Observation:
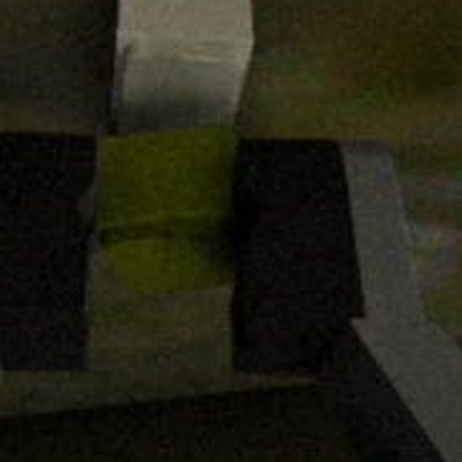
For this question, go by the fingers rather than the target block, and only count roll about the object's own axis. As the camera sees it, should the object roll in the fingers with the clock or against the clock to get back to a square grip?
with the clock
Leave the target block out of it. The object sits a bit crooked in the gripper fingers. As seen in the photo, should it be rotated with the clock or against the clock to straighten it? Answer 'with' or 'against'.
with
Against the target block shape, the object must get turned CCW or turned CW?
CW
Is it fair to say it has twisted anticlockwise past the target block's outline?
Yes
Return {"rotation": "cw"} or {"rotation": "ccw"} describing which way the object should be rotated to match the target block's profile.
{"rotation": "cw"}
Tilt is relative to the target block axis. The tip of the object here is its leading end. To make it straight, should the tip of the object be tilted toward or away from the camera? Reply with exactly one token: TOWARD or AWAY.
AWAY
